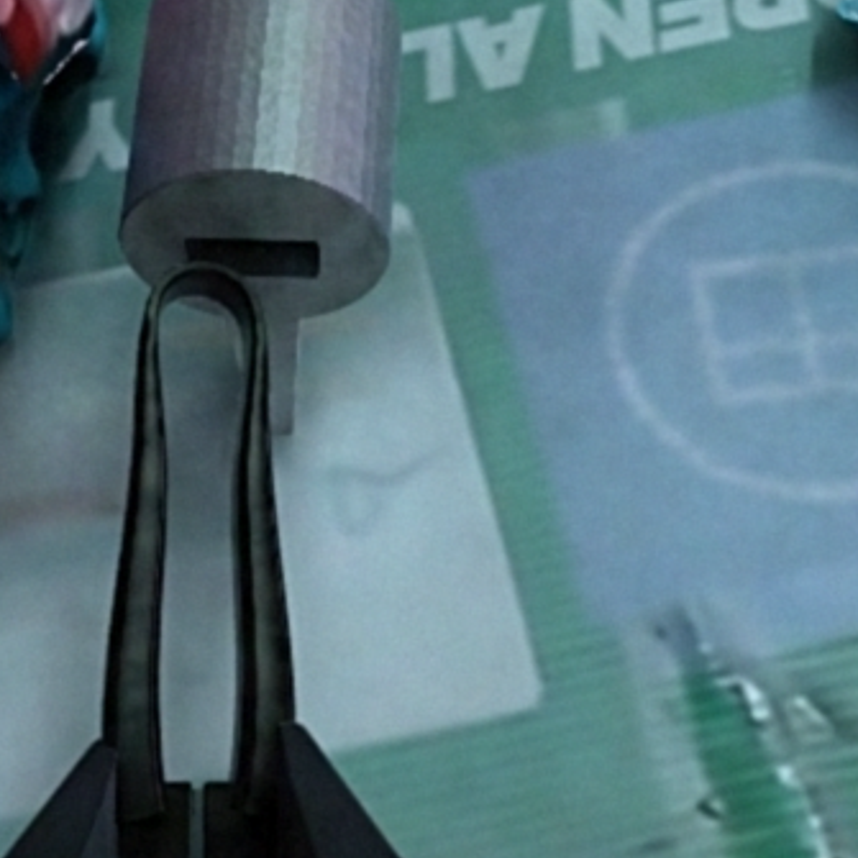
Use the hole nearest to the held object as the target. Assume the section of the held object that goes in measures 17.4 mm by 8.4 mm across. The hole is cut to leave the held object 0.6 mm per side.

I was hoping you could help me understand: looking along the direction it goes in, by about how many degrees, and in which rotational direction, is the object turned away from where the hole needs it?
16.6° clockwise

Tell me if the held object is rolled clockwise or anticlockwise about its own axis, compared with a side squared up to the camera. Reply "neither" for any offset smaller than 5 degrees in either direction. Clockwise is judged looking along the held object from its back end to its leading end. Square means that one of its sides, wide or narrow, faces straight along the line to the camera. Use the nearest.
Clockwise
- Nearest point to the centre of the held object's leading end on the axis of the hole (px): (251, 271)

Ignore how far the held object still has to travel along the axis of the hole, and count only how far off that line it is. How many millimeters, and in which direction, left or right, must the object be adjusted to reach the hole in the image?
7 mm, right

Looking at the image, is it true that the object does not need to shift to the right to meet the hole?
No
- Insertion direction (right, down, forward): [0.09, -0.97, 0.23]
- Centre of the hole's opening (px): (252, 258)
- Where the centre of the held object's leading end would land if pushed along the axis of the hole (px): (203, 261)

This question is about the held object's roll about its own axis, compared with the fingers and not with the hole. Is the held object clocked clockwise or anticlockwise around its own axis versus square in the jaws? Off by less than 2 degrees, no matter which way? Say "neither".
Clockwise
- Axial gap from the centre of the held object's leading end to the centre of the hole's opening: 2 mm
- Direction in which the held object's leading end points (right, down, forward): [0.00, -0.97, 0.23]
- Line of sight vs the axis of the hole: 59.3 degrees

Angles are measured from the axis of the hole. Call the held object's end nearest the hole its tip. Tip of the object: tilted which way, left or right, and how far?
5.4° to the left

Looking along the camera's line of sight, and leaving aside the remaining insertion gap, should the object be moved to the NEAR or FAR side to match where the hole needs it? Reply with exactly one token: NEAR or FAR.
NEAR

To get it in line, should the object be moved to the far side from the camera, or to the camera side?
To the camera side, 2 mm.
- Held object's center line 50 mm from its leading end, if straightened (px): (163, 625)
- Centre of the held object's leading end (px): (201, 273)
